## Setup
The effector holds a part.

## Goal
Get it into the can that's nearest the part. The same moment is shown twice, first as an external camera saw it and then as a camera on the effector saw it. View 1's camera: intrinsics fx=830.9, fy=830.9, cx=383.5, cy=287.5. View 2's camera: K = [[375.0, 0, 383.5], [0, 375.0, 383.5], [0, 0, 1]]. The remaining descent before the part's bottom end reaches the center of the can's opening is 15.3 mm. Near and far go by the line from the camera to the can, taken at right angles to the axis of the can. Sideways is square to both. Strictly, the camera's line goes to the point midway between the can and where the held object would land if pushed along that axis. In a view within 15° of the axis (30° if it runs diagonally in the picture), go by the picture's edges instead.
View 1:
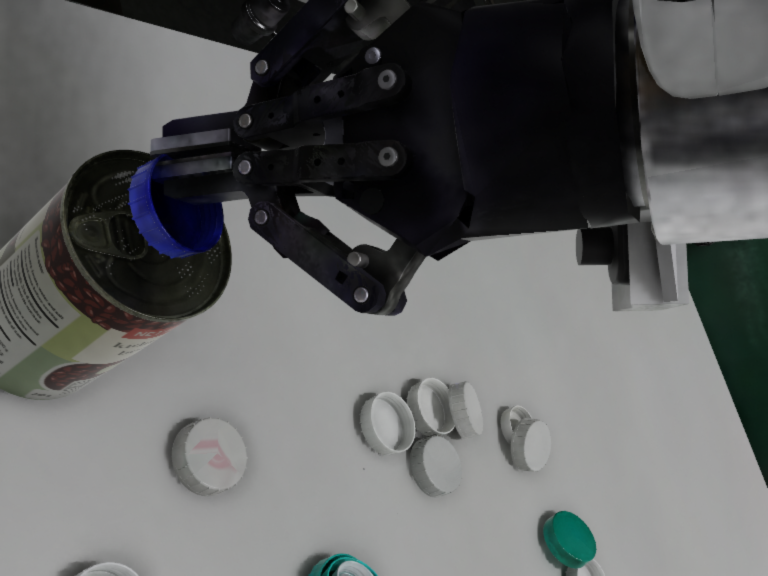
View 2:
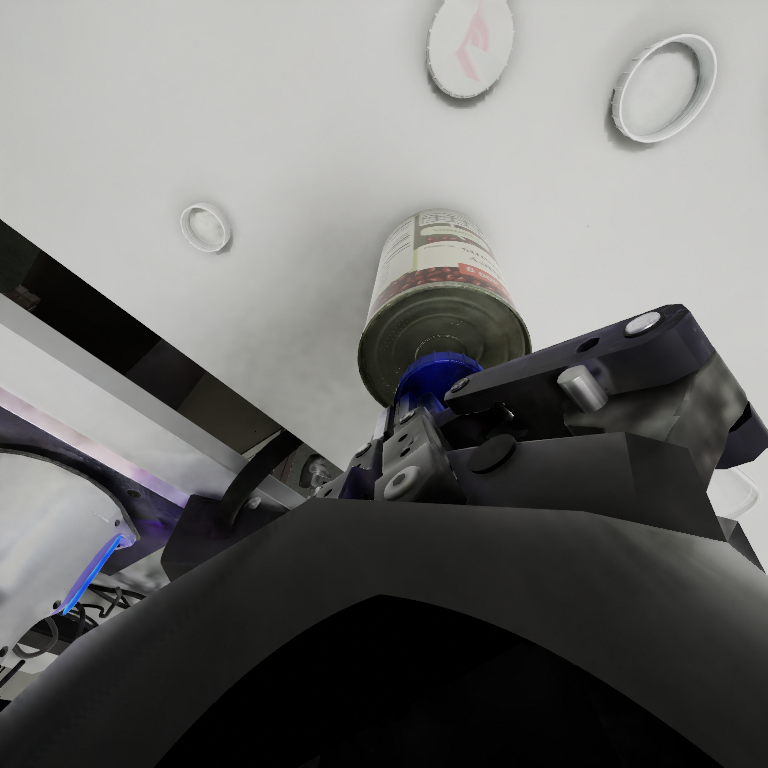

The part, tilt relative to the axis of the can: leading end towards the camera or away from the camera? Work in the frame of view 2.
away
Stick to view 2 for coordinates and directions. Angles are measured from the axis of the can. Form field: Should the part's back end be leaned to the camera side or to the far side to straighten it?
The back end should be leaned 14° to the far side.
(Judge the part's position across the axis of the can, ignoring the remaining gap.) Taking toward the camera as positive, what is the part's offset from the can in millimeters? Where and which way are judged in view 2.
-3.9 mm
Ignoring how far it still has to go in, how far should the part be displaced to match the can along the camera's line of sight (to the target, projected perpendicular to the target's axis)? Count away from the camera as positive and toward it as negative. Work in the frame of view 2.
-3.9 mm
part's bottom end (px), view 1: (166, 210)
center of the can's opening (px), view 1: (154, 232)
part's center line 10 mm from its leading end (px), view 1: (184, 203)
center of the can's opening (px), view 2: (442, 364)
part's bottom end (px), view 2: (444, 394)
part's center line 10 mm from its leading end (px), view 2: (444, 406)
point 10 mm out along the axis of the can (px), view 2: (443, 379)
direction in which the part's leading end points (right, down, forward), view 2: [0.11, -0.42, 0.90]
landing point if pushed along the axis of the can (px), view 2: (442, 372)
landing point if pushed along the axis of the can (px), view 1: (145, 227)
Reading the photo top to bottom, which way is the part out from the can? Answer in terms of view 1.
Toward the top
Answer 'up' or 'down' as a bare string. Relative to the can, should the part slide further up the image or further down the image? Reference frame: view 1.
down
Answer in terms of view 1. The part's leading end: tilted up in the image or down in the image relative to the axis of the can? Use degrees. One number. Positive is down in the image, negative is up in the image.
-13
